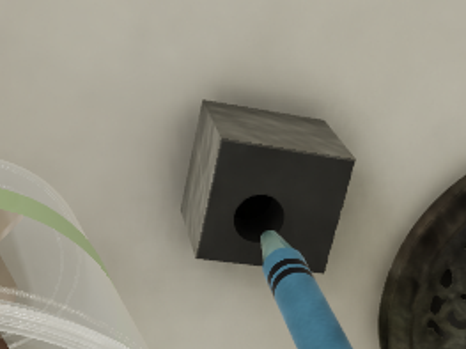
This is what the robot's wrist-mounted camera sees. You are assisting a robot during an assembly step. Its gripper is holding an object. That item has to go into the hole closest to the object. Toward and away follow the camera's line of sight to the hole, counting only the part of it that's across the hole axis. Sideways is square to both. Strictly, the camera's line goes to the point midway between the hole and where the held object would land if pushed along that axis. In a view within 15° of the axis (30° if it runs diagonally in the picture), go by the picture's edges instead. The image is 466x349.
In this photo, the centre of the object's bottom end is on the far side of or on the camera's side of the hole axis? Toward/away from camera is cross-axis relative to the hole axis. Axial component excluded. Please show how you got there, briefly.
Leading end at x=268, y=237, hole at x=259, y=218
Gap along the axis ≈ 22.5 mm
Pushed straight in, it lands at x=247, y=192
Its miss has a component of 28.5 px towards the camera
Scale that way ≈ 4.24 px/mm
Offset = 28.5 / 4.24 = 6.7 mm
=> Camera's side
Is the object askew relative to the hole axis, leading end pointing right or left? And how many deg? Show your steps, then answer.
Leading end at x=268, y=237
30 mm back along its center line: x=307, y=314
If it were straight, that would be at x=305, y=313
The difference has a component of 0.8 px right
At about 6.07 px/mm, that's 0.8 / 6.07 = 0.1 mm
Its rear end leans asin(0.1 / 30) = 0° that way
=> 0°
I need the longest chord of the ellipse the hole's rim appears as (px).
52 px
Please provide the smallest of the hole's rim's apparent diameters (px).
46 px
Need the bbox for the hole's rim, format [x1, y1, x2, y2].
[233, 194, 284, 242]
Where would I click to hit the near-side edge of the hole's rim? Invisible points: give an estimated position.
x=248, y=197
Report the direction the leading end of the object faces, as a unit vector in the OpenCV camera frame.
[-0.22, -0.47, 0.85]
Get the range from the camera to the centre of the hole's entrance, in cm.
20.6 cm
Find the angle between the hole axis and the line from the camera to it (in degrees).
26°
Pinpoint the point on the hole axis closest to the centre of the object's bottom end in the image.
x=281, y=264
